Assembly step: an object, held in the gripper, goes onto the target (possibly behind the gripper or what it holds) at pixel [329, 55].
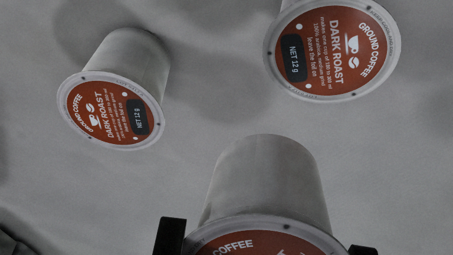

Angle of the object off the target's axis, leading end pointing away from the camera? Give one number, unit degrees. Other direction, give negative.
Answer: 11
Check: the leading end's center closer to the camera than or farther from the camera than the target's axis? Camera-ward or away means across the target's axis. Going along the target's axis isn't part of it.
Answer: Farther
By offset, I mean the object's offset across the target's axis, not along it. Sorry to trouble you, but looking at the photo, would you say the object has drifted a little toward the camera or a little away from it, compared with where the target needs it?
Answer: away
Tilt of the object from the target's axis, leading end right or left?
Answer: Left
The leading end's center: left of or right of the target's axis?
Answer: Left
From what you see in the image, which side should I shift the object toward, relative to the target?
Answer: The right
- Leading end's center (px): (266, 174)
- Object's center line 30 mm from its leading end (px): (263, 238)
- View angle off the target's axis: 36°
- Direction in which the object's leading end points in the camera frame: [0.10, -0.57, 0.81]
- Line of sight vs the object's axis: 41°
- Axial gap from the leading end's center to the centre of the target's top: 38.0 mm
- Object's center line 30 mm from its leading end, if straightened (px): (260, 249)
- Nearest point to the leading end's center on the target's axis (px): (333, 128)
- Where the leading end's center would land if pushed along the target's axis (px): (272, 102)
